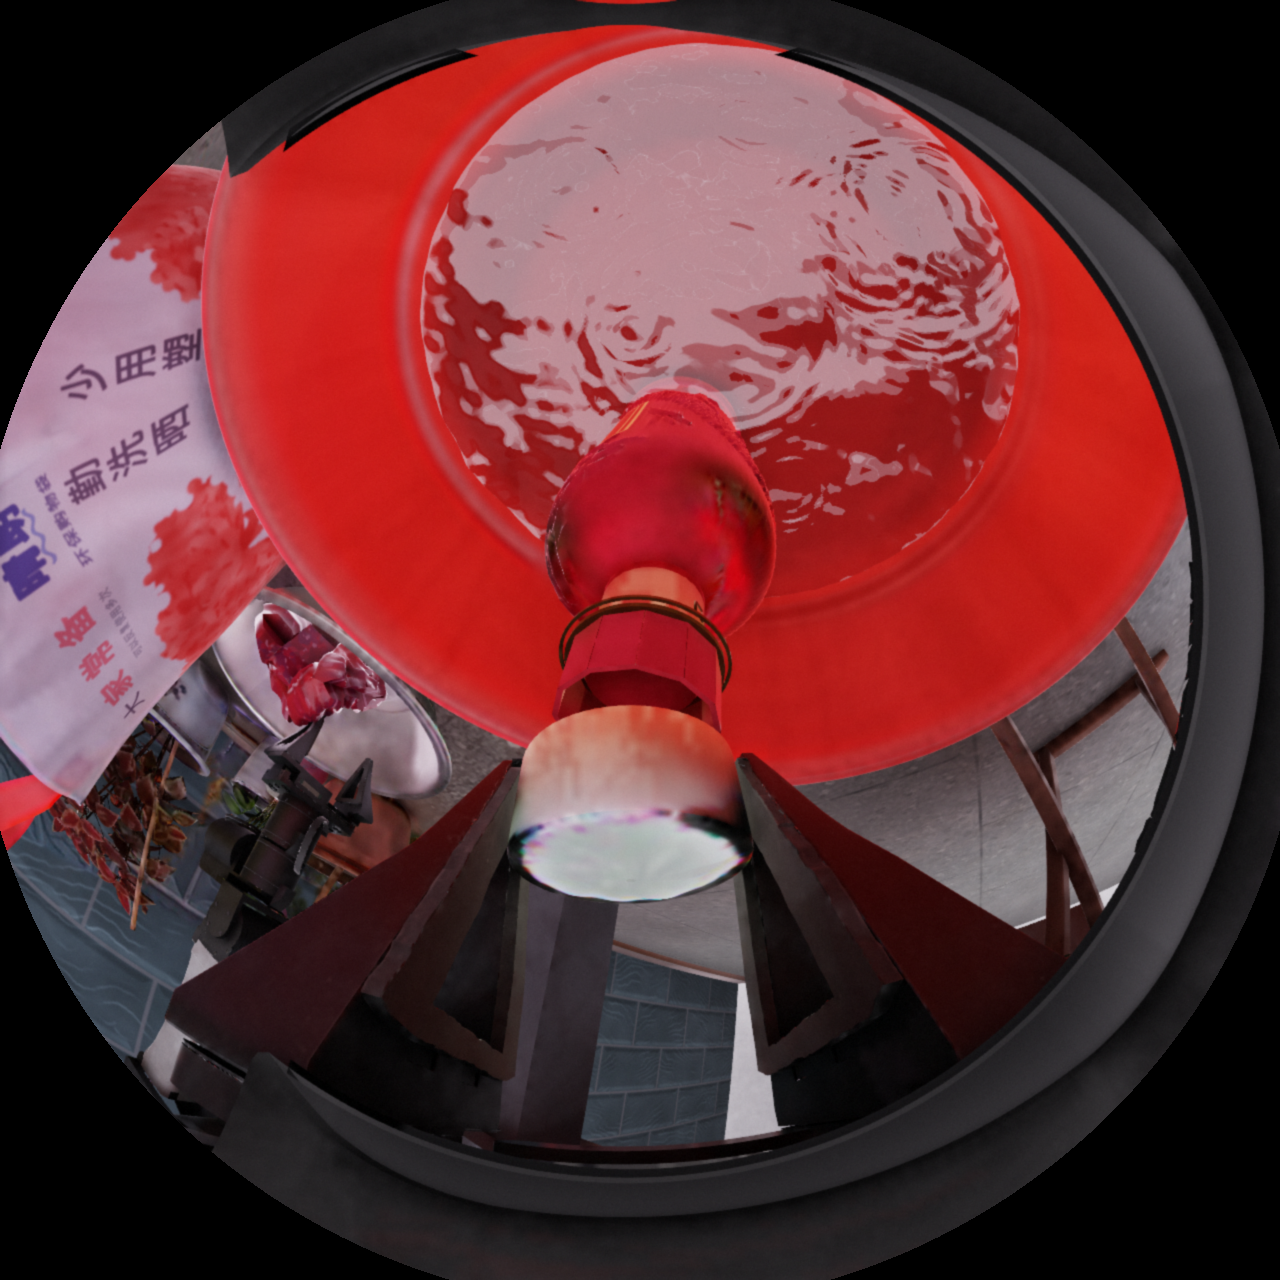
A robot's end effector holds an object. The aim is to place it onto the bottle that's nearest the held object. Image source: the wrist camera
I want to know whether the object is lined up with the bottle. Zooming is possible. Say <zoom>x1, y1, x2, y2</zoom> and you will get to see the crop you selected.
<zoom>500, 590, 830, 920</zoom>
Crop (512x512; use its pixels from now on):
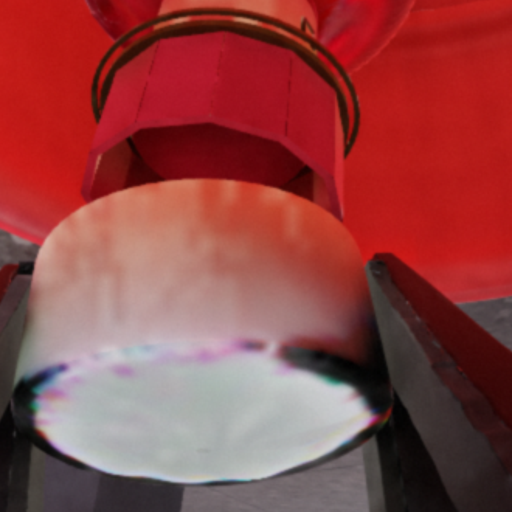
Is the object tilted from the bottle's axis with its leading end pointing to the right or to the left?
left
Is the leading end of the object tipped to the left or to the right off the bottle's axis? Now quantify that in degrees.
left, 8°
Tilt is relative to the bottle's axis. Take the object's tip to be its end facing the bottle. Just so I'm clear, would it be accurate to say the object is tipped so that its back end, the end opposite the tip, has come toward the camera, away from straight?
Yes
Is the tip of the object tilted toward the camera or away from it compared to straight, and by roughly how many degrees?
Away from the camera, 4°
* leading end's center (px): (199, 285)
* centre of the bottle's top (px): (210, 209)
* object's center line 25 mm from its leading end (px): (202, 452)
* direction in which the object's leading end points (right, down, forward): [-0.03, -0.64, 0.77]
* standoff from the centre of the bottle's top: 13.7 mm
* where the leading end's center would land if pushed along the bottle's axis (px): (211, 208)
